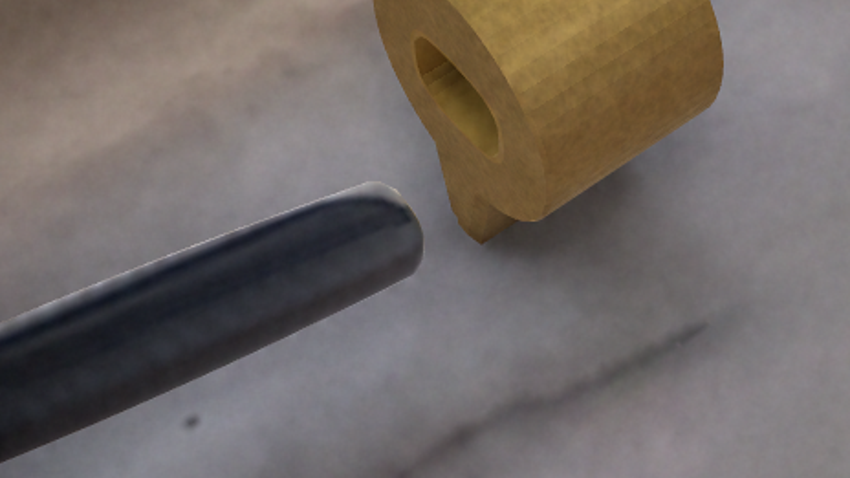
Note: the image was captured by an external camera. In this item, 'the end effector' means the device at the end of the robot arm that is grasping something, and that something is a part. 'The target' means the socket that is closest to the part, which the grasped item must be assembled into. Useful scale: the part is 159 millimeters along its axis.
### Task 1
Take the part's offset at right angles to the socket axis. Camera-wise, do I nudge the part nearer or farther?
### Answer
farther

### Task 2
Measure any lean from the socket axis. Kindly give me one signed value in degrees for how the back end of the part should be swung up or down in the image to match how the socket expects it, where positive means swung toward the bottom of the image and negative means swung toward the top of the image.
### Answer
+9.3°

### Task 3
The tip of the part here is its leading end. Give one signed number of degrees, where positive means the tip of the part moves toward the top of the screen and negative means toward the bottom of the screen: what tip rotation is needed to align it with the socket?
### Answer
9.3

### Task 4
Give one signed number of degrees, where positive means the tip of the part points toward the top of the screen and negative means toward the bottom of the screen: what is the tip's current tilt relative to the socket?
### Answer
-9.3

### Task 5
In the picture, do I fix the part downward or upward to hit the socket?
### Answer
Fix it upward in the picture.

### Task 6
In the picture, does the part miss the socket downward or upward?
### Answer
It misses downward in the picture.

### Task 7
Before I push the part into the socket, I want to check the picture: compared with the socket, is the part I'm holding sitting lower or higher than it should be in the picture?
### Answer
lower
